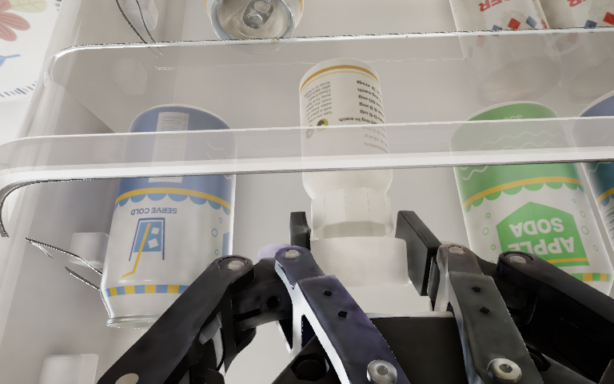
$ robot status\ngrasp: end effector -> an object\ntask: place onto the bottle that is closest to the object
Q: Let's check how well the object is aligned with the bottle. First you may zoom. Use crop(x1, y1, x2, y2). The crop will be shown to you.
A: crop(290, 160, 460, 330)
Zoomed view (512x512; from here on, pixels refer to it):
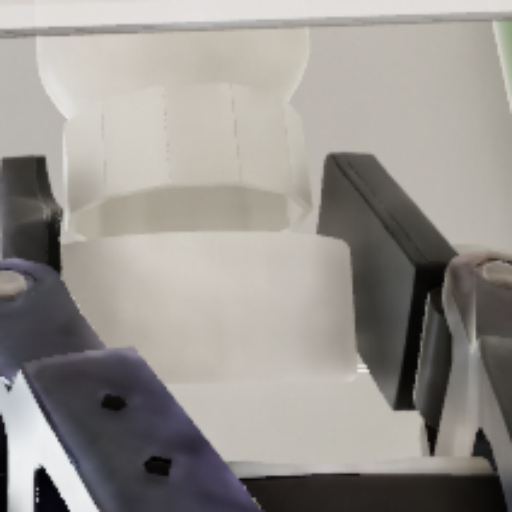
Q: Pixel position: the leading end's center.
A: (191,251)
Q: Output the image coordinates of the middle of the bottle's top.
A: (186,222)
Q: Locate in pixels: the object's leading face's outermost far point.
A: (193,266)
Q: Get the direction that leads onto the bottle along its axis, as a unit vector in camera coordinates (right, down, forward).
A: [-0.03, -0.92, 0.39]
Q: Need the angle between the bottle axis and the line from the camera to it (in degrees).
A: 74
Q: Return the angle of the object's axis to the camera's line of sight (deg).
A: 84
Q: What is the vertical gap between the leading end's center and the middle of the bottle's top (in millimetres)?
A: 7.0
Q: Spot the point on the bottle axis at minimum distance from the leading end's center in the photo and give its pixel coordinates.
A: (190,266)
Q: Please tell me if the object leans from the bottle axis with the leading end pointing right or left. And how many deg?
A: 2° right
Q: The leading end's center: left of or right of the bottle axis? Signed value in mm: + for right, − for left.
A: 0.4
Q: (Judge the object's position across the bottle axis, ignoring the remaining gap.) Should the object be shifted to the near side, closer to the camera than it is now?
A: No
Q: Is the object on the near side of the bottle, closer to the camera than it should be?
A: Yes
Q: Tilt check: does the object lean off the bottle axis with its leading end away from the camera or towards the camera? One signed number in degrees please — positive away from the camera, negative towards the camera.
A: -8
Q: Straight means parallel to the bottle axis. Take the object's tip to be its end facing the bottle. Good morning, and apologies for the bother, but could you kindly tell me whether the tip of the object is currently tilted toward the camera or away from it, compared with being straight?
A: Toward
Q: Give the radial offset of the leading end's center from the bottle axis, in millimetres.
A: 9.3
